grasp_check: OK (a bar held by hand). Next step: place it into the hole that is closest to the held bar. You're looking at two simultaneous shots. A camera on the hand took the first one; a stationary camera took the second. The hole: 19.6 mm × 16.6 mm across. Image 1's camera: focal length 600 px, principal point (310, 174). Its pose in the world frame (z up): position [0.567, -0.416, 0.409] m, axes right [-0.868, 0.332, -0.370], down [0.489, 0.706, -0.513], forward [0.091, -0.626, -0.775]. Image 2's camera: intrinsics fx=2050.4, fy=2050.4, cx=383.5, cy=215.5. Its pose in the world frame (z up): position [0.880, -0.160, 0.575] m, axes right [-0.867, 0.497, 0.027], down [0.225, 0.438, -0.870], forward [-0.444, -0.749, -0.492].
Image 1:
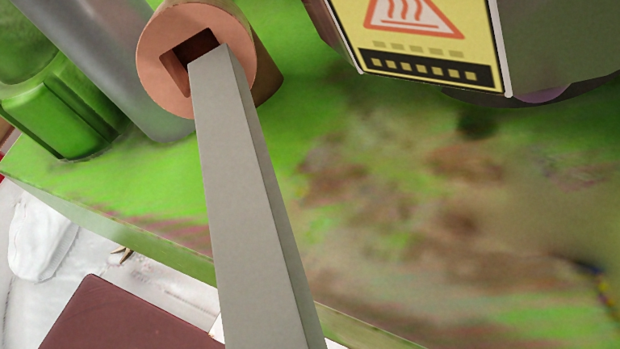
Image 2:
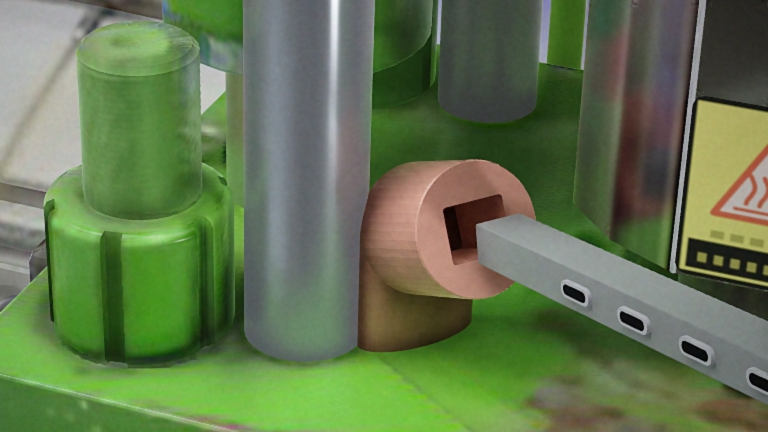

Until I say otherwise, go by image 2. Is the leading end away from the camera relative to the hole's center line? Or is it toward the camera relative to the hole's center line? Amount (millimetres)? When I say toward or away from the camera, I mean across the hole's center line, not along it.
Away, 5.7 mm
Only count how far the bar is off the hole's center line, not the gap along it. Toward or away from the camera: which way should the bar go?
Toward the camera
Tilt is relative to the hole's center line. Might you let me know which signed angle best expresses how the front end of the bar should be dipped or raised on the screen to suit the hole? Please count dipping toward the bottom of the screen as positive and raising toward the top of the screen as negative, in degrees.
+13°
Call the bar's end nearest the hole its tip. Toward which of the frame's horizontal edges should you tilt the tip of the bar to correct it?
Toward the bottom edge
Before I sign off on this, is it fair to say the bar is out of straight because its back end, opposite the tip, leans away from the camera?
Yes
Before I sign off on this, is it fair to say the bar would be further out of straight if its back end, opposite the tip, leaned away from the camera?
Yes
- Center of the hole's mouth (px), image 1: (197, 63)
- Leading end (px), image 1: (215, 66)
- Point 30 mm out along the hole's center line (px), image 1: (193, 88)
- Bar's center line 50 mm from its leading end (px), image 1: (233, 149)
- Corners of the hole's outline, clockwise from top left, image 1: (157, 56), (208, 26), (235, 69), (186, 98)
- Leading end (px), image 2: (498, 238)
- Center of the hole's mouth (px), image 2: (477, 229)
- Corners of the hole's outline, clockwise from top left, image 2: (442, 208), (501, 193), (512, 250), (453, 266)
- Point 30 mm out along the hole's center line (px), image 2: (533, 230)
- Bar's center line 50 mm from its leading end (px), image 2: (597, 283)
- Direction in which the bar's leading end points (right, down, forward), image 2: [-0.47, -0.23, 0.85]
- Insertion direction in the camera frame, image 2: [-0.46, -0.01, 0.89]
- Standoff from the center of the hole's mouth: 2.2 mm
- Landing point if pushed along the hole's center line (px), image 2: (494, 237)
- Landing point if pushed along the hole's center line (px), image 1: (215, 65)
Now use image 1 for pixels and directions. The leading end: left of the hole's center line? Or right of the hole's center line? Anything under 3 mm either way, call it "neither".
Right
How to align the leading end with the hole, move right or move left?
Left
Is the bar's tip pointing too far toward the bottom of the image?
No
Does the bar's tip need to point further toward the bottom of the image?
Yes
